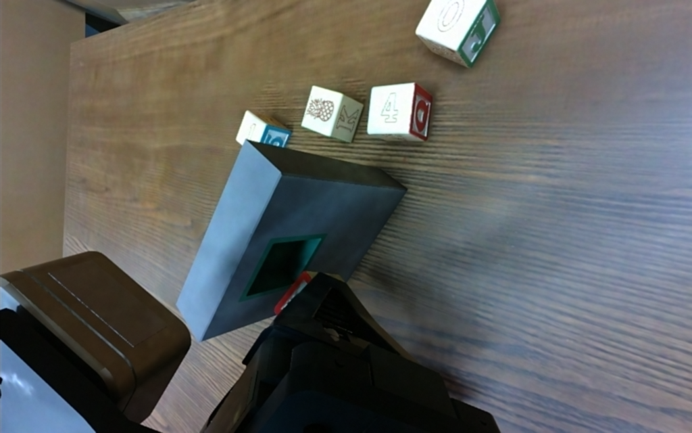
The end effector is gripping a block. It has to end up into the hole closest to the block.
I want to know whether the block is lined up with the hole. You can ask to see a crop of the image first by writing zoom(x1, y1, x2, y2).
zoom(210, 200, 340, 330)
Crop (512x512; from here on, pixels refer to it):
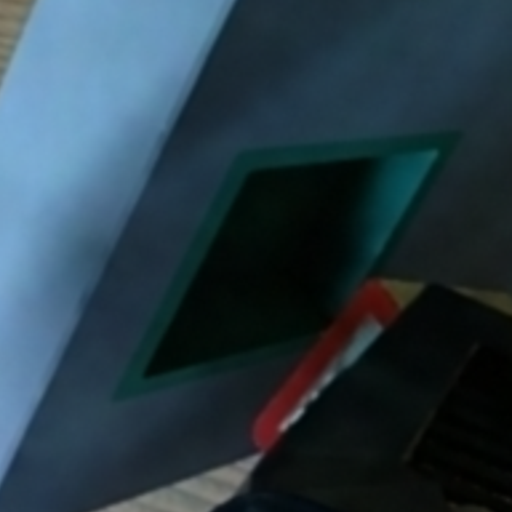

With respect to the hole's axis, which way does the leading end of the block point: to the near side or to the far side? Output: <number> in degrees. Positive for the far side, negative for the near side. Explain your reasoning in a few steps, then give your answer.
If it were straight, the block would be seen about 67° from end-on
It's seen about 62° from end-on
Its rear end leans 67 - 62 = 5° to the near side, so its leading end points to the far side
=> 5

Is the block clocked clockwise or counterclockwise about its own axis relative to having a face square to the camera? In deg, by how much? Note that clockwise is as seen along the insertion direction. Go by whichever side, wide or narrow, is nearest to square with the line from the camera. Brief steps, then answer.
Across its leading end, its midline runs from [324, 426] to [442, 280]
Square to the camera, that would run from [296, 417] to [466, 294]
So it's rolled about 31° counterclockwise
=> 31° counterclockwise

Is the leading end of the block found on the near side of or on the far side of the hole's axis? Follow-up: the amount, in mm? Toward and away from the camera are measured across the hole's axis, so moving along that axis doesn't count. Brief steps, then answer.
Leading end at [382, 354], hole at [297, 258]
Gap along the axis ≈ 12.1 mm
Pushed straight in, it lands at [333, 297]
Its miss has a component of 52.4 px to the far side
Scale that way ≈ 3.18 px/mm
Offset = 52.4 / 3.18 = 16.5 mm
=> 16.5 mm to the far side

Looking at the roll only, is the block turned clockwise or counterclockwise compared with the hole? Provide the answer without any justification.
Clockwise

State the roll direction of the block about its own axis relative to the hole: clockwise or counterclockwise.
Clockwise

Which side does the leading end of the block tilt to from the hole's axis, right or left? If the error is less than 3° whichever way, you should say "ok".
Right

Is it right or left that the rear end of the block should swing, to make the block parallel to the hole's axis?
Right

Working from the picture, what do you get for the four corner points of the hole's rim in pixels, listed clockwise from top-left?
[249, 170], [440, 149], [335, 328], [140, 379]

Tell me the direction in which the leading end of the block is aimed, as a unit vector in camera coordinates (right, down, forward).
[-0.57, -0.61, 0.56]

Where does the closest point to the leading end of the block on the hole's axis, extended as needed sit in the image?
[350, 319]
